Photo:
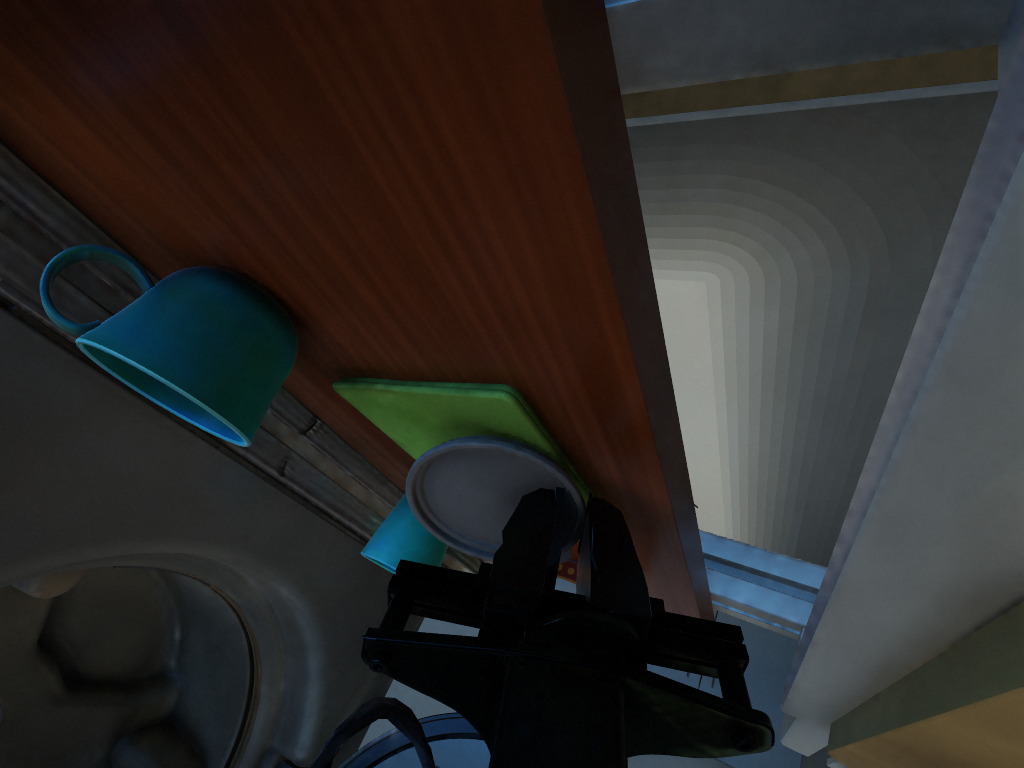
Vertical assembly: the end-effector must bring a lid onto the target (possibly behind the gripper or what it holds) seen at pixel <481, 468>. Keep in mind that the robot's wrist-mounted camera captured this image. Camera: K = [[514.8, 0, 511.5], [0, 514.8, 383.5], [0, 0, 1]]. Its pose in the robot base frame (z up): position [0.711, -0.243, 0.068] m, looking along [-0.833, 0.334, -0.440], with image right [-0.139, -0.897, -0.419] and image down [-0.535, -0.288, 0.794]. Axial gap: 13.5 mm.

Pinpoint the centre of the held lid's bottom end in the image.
(497, 495)
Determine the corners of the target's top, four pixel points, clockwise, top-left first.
(322, 383), (504, 396), (637, 551), (468, 505)
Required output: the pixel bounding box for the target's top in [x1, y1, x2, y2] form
[322, 383, 637, 551]
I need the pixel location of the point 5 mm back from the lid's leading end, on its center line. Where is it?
(494, 506)
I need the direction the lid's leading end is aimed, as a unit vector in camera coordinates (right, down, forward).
[0.19, -0.61, 0.77]
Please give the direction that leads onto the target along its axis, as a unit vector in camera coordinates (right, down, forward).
[0.42, -0.79, 0.44]
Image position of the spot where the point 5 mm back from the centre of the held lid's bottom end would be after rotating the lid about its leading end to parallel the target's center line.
(491, 507)
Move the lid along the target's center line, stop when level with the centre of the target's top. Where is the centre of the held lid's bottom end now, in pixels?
(512, 463)
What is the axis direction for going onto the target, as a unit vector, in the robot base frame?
[0.00, 0.00, -1.00]
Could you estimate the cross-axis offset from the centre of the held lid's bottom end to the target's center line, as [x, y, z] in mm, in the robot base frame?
[-19.4, 17.6, 0.0]
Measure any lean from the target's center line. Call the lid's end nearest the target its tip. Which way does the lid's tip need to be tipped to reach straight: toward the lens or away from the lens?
Toward the lens, by 25°.
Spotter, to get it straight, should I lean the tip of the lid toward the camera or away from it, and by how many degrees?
Toward the camera, 25°
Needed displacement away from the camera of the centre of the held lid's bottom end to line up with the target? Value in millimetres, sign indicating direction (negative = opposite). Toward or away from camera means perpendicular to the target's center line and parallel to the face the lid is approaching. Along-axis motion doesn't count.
24.0
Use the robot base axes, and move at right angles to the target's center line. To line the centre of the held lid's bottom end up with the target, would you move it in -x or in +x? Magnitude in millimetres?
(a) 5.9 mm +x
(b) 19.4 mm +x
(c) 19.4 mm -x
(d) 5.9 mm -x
c
